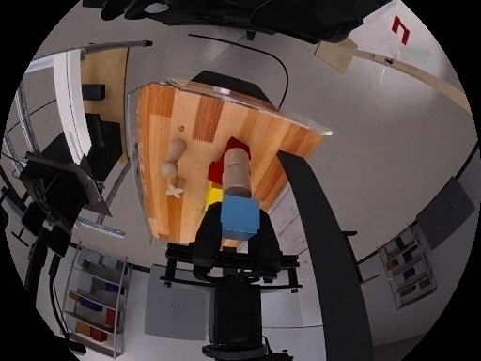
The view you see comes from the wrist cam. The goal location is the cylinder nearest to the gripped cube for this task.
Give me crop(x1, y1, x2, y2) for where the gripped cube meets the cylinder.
crop(210, 140, 310, 240)
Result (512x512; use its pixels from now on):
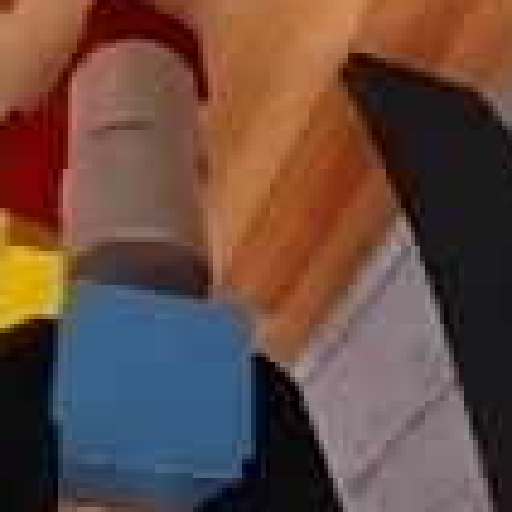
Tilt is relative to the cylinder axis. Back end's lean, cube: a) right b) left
b
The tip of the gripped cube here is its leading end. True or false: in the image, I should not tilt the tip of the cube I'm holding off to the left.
False
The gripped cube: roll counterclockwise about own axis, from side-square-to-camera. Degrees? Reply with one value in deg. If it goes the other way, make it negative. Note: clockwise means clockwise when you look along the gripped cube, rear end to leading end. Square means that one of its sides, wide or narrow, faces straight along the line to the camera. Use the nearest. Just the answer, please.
-12
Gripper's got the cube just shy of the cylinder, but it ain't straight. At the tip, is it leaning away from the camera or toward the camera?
Toward
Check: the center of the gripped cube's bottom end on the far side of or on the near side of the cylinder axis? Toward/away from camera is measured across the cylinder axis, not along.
Near side
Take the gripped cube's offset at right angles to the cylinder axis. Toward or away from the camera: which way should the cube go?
Away from the camera
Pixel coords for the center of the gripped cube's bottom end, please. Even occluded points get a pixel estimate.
[140, 329]
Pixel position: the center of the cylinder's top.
[137, 288]
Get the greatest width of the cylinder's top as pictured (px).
152
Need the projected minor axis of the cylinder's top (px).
98
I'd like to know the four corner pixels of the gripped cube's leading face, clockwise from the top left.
[67, 276], [252, 306], [199, 372], [42, 348]
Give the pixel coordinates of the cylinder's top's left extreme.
[61, 293]
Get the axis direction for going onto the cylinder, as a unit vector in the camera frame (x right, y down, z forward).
[-0.06, -0.70, 0.72]
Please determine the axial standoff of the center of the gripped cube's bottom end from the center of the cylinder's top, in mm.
13.8
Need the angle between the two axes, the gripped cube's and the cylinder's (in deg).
14
